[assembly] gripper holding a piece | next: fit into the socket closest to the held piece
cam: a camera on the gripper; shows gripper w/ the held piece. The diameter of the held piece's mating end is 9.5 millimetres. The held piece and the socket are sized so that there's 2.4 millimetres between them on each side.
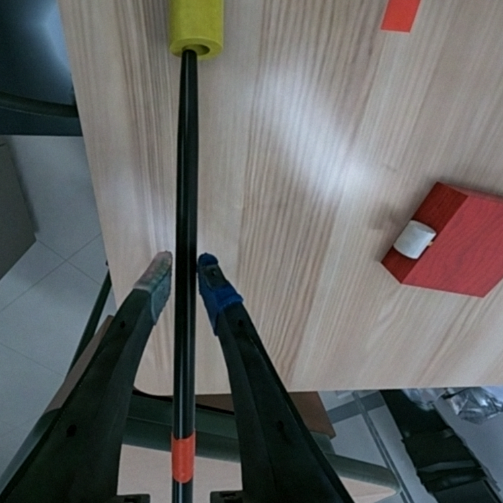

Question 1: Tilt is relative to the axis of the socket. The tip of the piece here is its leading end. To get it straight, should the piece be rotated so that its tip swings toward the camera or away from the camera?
Toward the camera
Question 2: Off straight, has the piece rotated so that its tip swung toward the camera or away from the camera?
Away from the camera
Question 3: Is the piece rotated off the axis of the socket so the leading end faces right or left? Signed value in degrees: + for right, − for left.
+0.8
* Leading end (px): (189, 50)
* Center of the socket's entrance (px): (195, 50)
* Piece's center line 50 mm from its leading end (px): (187, 150)
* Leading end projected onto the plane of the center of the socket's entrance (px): (189, 50)
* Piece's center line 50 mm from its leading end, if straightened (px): (189, 150)
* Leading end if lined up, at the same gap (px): (195, 50)
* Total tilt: 3.3 degrees
